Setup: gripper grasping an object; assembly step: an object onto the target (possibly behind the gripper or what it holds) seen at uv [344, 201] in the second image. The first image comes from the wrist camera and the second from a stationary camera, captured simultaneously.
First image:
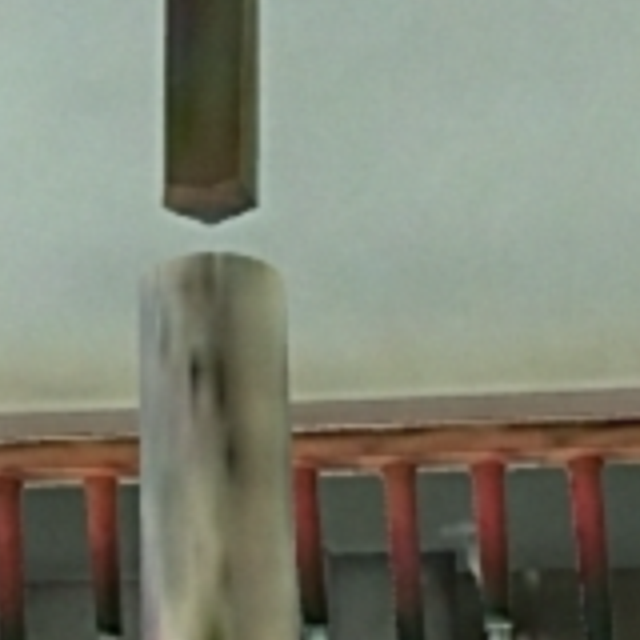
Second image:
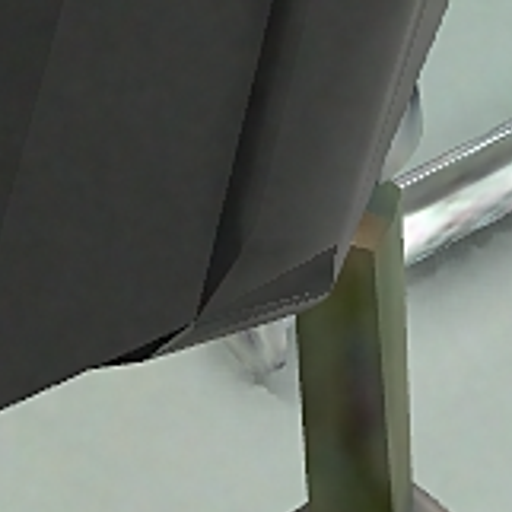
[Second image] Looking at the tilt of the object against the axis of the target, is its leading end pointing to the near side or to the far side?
far side
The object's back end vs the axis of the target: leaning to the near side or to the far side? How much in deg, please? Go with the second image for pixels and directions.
6° to the near side
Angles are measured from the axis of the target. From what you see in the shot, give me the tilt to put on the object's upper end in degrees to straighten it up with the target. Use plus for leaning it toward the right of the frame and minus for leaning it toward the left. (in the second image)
4°
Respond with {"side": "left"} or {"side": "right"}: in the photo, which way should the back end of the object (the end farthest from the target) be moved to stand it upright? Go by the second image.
{"side": "right"}
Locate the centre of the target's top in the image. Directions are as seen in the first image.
[211, 207]
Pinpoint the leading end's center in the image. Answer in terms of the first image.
[211, 289]
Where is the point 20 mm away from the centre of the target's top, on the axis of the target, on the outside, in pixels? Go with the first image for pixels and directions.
[216, 436]
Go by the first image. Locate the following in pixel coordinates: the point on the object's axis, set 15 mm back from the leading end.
[215, 456]
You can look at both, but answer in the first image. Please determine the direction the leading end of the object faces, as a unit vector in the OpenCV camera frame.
[-0.03, -0.97, 0.25]
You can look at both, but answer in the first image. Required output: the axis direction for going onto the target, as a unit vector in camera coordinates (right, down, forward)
[-0.02, -0.99, 0.13]
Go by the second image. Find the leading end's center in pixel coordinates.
[334, 128]
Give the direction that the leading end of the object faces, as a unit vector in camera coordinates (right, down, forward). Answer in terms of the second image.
[0.12, 0.50, 0.86]
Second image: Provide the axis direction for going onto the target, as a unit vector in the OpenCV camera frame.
[0.05, 0.59, 0.80]
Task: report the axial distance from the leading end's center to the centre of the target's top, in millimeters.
7.4
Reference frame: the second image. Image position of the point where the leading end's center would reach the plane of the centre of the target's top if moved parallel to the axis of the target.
[341, 207]
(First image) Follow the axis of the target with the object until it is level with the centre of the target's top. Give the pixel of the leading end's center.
[209, 204]
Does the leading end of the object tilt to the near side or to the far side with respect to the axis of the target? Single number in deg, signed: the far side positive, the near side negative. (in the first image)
7
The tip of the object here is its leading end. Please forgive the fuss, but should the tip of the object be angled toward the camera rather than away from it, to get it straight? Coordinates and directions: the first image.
Yes
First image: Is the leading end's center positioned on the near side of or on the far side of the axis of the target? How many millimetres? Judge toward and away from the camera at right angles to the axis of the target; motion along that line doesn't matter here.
0.5 mm to the near side
